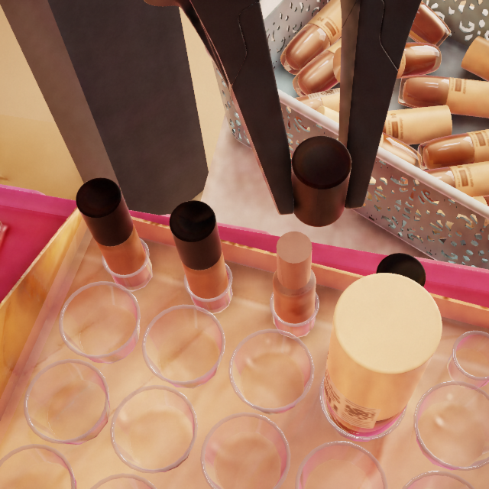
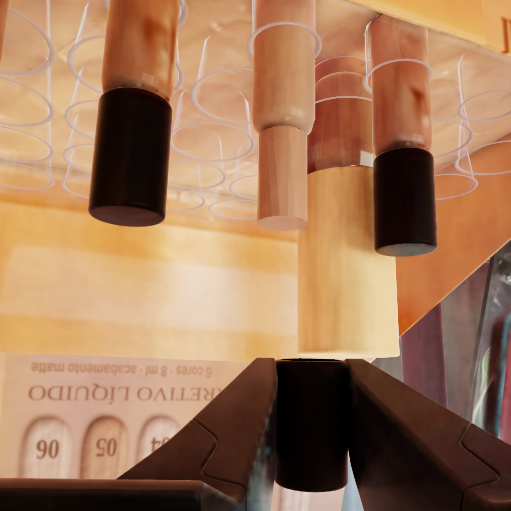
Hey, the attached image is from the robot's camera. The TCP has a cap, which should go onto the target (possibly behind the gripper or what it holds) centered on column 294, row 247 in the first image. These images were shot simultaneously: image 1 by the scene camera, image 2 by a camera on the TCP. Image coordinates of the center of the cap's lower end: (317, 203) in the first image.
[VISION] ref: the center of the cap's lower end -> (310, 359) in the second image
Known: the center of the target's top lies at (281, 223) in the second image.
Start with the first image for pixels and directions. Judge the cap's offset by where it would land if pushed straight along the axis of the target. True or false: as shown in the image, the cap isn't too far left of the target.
True
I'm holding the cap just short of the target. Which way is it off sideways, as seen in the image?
Right.
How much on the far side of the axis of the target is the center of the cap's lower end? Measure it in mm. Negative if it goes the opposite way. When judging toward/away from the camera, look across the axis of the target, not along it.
0
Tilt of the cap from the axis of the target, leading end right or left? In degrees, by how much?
left, 1°
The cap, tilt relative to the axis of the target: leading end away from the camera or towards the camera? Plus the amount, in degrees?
away, 5°
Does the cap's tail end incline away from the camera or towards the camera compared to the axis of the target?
towards
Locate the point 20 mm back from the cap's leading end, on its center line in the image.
(321, 169)
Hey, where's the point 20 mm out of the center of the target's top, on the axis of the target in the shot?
(294, 216)
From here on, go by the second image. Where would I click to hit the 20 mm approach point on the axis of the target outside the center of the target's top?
(281, 315)
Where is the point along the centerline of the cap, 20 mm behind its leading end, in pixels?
(311, 461)
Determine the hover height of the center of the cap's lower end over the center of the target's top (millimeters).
29 mm
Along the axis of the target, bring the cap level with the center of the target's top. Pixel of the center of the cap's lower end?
(309, 226)
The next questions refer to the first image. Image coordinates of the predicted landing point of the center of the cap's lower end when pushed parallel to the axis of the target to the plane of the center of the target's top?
(314, 249)
